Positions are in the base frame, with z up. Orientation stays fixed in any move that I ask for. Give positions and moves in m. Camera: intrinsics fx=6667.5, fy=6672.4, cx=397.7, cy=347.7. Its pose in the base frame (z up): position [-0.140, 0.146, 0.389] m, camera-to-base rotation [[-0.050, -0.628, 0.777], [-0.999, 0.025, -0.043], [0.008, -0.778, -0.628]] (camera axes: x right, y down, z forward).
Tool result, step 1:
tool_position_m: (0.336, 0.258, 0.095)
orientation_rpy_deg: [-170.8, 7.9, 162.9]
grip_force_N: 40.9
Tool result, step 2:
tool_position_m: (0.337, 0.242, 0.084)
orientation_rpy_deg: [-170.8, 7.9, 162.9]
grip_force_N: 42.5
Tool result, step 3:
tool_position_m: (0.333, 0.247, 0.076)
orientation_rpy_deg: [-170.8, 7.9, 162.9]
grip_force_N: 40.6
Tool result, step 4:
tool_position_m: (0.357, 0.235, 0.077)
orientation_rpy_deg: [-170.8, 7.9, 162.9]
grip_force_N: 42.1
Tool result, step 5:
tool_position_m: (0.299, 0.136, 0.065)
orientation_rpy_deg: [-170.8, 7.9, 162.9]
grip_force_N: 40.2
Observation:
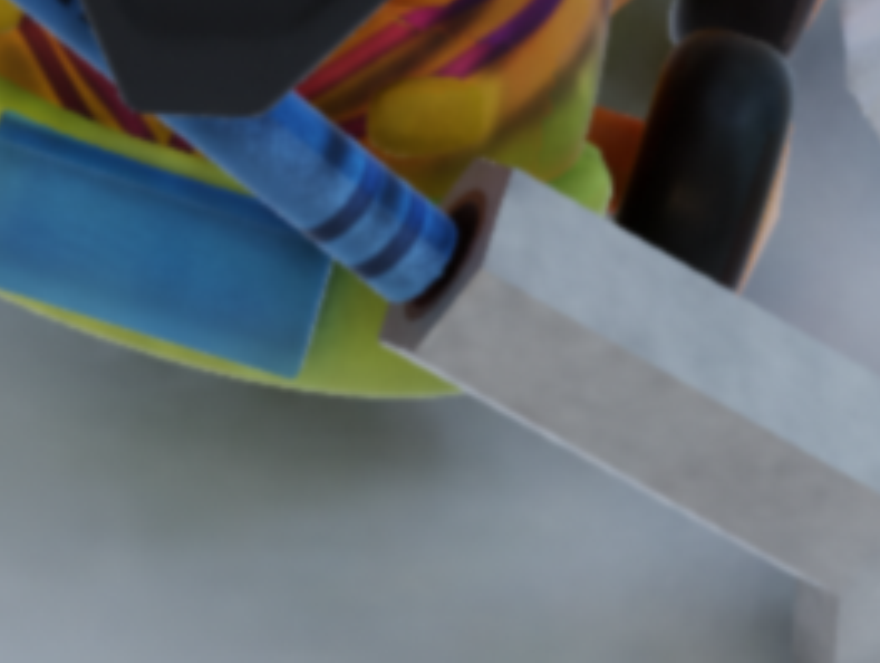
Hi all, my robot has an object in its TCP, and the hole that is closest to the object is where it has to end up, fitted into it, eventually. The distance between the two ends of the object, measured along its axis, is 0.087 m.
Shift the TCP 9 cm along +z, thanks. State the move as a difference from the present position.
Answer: (0.000, 0.000, 0.090)
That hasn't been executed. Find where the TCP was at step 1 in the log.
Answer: (0.336, 0.258, 0.095)
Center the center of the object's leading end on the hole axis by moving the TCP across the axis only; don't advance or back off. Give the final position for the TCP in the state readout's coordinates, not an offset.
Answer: (0.300, 0.135, 0.066)
